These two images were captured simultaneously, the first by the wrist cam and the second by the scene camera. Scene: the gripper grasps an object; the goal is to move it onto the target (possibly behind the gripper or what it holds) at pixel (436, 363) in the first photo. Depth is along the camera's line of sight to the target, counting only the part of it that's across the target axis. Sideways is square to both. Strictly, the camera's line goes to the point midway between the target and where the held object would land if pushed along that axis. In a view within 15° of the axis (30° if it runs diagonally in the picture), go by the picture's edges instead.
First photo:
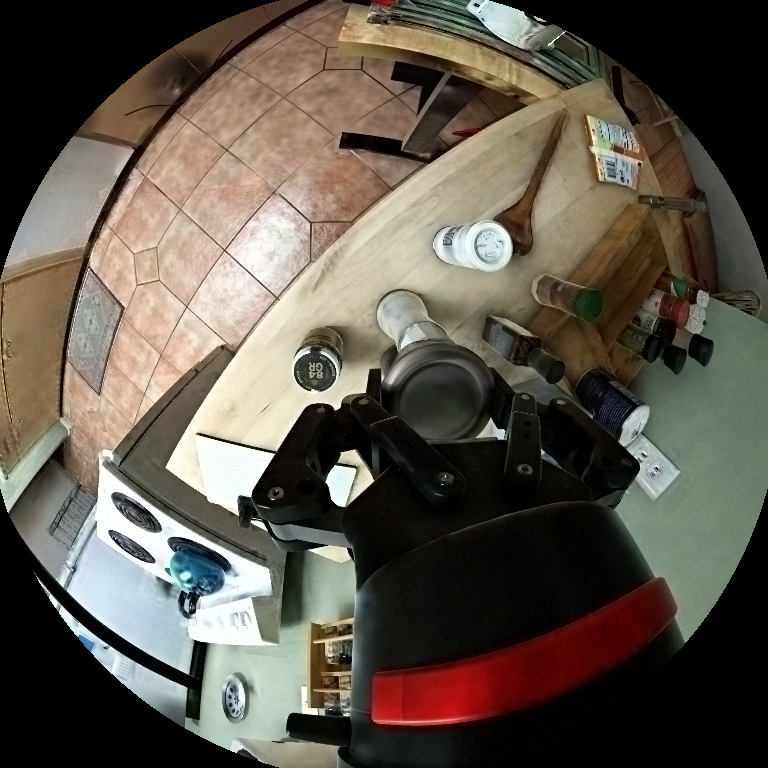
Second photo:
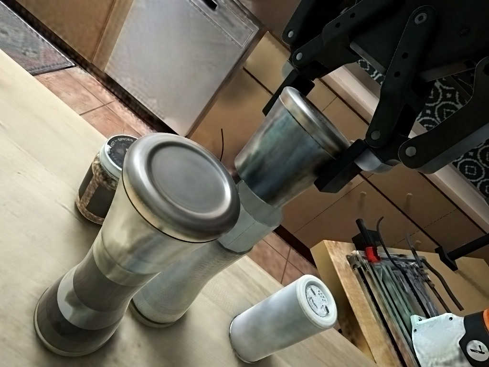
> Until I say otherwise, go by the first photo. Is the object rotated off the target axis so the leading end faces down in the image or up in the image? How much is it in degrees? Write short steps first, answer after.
Leading end at (424, 372)
50 mm back along its center line: (436, 397)
If it were straight, that would be at (444, 409)
The difference has a component of 12.0 px up in the image
At about 1.51 px/mm, that's 12.0 / 1.51 = 7.9 mm
Its back end leans asin(7.9 / 50) = 9° that way, so its leading end points down in the image
Answer: down, 9°
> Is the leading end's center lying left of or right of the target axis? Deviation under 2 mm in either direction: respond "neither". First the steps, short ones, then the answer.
Leading end at (424, 372), target at (436, 363)
Gap along the axis ≈ 8.2 mm
Pushed straight on, it lands at (421, 367)
Its miss has a component of 14.2 px left
Scale that way ≈ 1.27 px/mm
Offset = 14.2 / 1.27 = 11.2 mm
Answer: left
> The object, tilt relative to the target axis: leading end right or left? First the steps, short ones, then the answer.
Leading end at (424, 372)
50 mm back along its center line: (436, 397)
If it were straight, that would be at (444, 409)
The difference has a component of 8.3 px left
At about 1.67 px/mm, that's 8.3 / 1.67 = 5.0 mm
Its back end leans asin(5.0 / 50) = 6° that way, so its leading end points right
Answer: right
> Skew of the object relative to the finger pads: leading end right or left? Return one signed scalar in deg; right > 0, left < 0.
0
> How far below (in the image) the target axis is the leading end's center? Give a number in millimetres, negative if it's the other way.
2.7
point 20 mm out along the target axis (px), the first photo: (443, 375)
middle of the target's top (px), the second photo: (260, 201)
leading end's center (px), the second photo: (259, 181)
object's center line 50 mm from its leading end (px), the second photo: (311, 132)
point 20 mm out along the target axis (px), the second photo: (279, 184)
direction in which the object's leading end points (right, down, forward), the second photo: [-0.66, 0.64, 0.38]
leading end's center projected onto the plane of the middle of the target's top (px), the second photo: (252, 188)
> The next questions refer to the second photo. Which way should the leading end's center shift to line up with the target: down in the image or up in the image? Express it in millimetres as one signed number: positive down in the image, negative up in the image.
11.0
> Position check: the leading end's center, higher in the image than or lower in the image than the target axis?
higher
